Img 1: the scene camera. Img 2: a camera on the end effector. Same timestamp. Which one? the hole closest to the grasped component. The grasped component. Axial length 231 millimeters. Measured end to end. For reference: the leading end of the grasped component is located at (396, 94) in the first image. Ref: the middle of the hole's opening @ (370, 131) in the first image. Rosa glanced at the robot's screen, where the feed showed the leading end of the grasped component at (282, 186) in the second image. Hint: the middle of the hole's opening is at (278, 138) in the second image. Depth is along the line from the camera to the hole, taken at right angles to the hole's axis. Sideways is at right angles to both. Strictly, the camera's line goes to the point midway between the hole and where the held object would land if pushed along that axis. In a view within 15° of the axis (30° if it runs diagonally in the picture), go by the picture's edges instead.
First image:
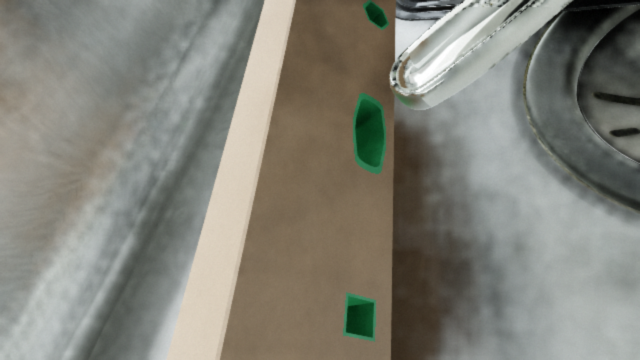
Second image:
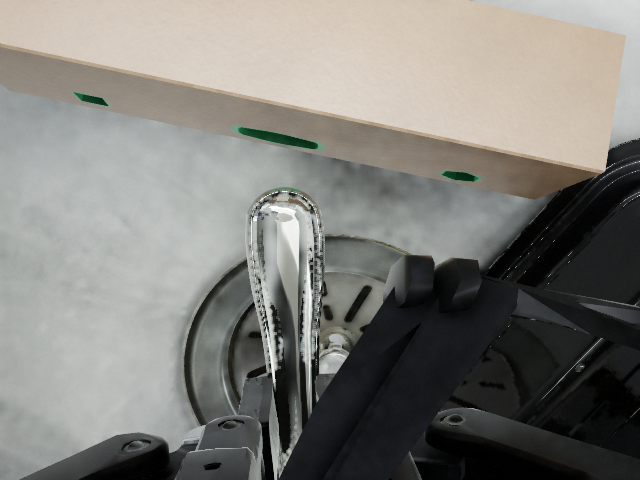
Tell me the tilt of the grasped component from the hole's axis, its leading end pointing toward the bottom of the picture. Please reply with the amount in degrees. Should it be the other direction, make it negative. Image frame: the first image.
+2
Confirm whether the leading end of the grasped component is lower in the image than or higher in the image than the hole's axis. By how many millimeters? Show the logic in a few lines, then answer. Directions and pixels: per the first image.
Leading end at (396, 94), hole at (370, 131)
Gap along the axis ≈ 13.0 mm
Pushed straight in, it lands at (363, 117)
Its miss has a component of 15.3 px toward the top of the picture
Scale that way ≈ 3.51 px/mm
Offset = 15.3 / 3.51 = 4.4 mm
Final answer: Higher, 4.4 mm
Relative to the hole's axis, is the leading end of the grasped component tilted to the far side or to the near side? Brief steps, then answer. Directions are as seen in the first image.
If it were straight, the grasped component would be seen about 58° from end-on
It's seen about 75° from end-on
Its back end leans 75 - 58 = 17° to the far side, so its leading end points to the near side
Final answer: Near side
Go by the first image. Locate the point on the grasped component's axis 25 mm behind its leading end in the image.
(486, 25)
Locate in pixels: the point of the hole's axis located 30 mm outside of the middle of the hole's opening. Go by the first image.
(459, 72)
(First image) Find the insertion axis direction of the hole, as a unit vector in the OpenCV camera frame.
[-0.56, 0.34, 0.76]
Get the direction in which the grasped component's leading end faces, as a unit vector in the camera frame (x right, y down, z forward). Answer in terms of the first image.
[-0.70, 0.49, 0.53]
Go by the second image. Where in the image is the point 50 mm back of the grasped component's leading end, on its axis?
(292, 374)
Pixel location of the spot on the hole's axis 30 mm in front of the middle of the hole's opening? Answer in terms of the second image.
(255, 248)
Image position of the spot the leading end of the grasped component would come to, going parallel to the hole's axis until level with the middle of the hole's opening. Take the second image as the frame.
(292, 138)
